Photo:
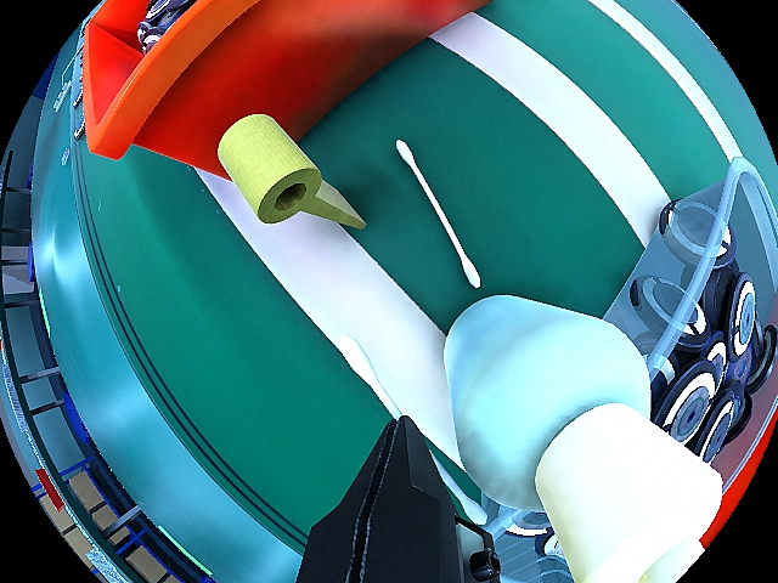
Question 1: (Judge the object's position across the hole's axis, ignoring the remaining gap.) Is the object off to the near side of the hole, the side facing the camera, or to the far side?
far
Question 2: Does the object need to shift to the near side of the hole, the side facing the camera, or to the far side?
near
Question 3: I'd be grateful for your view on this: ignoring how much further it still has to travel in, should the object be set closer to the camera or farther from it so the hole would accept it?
closer
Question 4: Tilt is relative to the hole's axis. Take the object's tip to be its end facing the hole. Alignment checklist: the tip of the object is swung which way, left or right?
right
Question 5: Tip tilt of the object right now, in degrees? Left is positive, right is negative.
-5.7°
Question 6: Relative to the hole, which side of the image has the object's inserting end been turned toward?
Right
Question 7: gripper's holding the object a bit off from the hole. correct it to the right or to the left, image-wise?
to the right
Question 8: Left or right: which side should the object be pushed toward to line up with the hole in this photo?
right
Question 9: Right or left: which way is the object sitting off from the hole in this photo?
left
